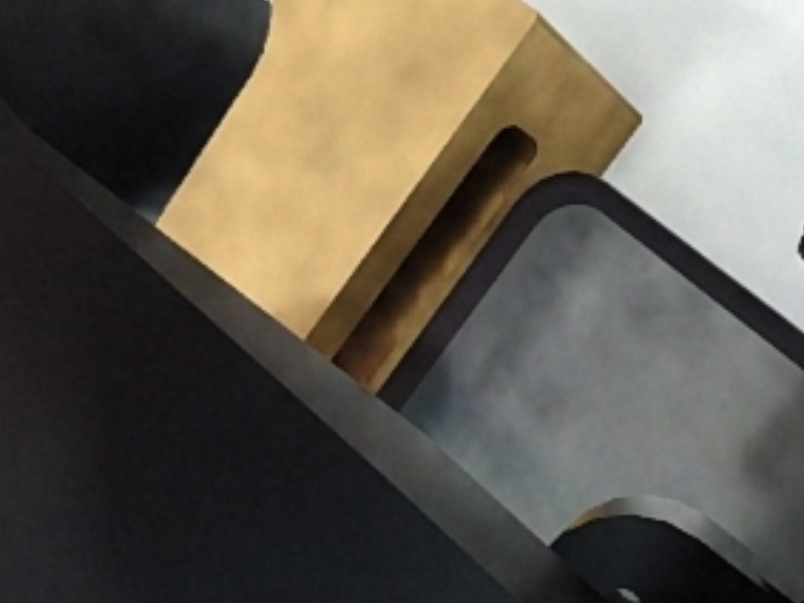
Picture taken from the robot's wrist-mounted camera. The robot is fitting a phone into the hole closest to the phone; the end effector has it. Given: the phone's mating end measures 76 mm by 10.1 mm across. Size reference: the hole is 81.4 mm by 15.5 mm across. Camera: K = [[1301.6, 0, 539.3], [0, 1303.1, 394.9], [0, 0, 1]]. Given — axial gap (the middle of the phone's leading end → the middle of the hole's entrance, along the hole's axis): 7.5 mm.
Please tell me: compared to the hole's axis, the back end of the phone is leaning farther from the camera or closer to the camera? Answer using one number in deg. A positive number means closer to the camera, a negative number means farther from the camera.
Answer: 8.7
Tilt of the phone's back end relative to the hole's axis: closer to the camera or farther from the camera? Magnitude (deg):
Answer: 8.7° closer
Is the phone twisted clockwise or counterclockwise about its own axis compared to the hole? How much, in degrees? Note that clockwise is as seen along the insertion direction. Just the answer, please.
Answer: 0.5° counterclockwise
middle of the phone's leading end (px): (424, 344)
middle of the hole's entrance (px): (375, 337)
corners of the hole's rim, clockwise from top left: (507, 118), (544, 145), (259, 530), (206, 531)
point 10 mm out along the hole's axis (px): (417, 375)
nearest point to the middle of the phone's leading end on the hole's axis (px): (407, 366)
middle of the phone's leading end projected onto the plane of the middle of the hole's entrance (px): (392, 316)
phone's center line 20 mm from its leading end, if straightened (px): (512, 423)
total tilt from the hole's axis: 8.8°
